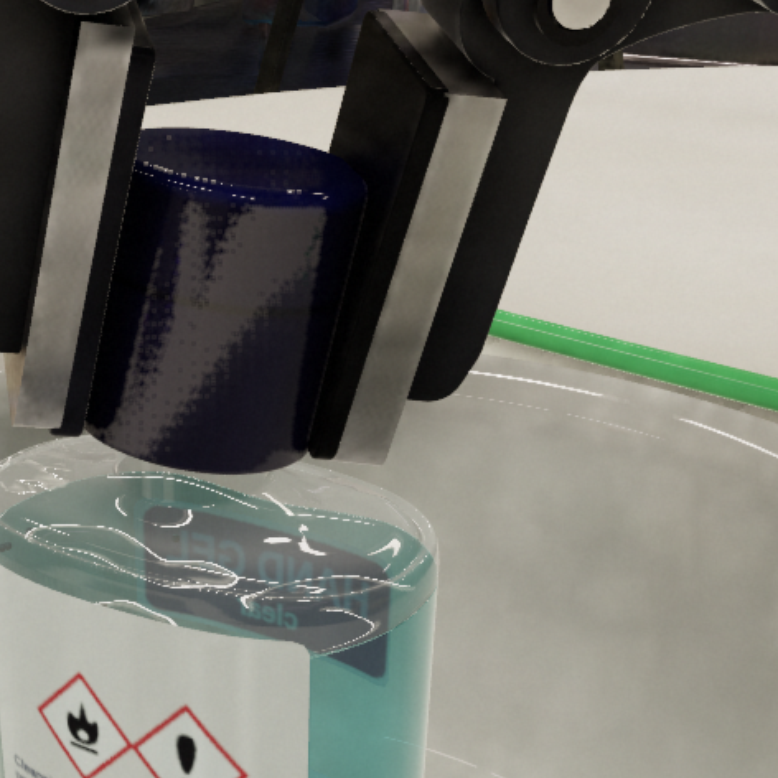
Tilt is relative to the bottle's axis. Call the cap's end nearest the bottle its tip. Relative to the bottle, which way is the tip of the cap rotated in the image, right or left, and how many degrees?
Left, 11 degrees
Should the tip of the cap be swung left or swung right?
It should be swung right.
